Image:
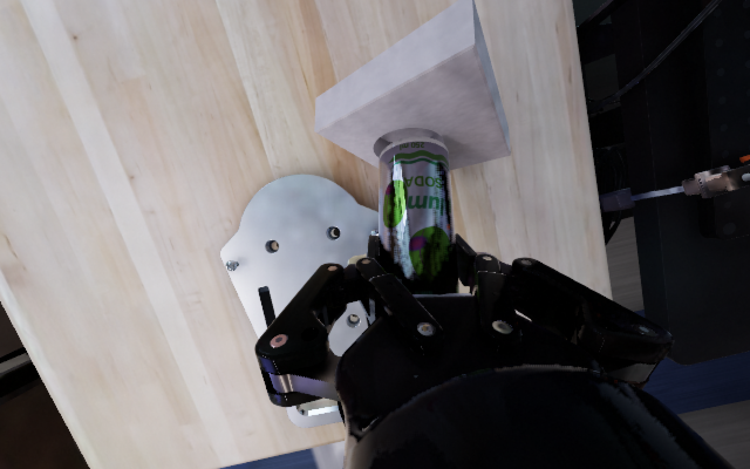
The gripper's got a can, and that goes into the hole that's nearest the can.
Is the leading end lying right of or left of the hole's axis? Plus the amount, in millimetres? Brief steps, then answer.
Leading end at (412, 153), hole at (407, 148)
Gap along the axis ≈ 4.8 mm
Pushed straight in, it lands at (412, 148)
Its miss has a component of 4.8 px right
Scale that way ≈ 1.29 px/mm
Offset = 4.8 / 1.29 = 3.7 mm
Answer: 3.7 mm right

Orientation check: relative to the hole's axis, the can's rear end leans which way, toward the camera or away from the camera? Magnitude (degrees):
6° toward
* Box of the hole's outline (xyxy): [373, 127, 444, 164]
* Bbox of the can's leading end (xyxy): [383, 134, 443, 169]
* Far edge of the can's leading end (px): (412, 168)
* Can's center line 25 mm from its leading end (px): (413, 183)
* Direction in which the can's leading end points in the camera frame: [0.01, -0.97, 0.23]
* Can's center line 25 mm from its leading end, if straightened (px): (413, 184)
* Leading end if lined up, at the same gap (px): (407, 154)
